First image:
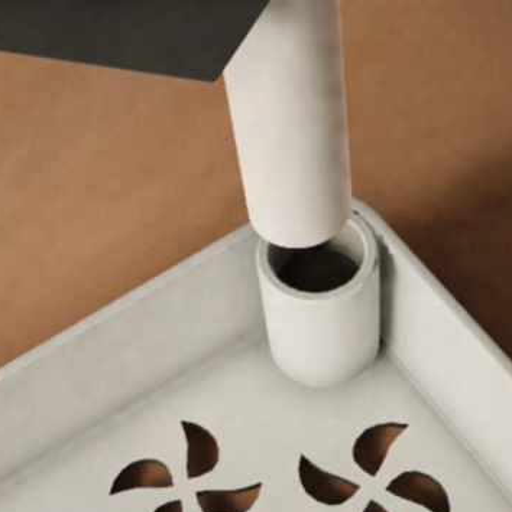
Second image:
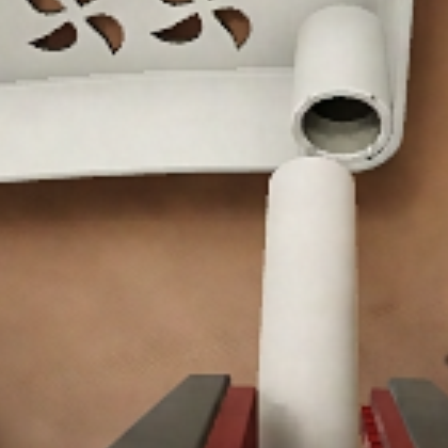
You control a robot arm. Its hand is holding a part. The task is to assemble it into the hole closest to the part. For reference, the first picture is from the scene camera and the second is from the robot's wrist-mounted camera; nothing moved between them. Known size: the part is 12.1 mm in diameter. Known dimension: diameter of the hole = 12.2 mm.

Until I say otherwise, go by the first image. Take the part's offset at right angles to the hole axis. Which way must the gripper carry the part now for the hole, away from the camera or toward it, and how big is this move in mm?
Away from the camera, 5.5 mm.
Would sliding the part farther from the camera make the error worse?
No
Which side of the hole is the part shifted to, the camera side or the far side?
The camera side, 5.5 mm.
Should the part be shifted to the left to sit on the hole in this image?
No
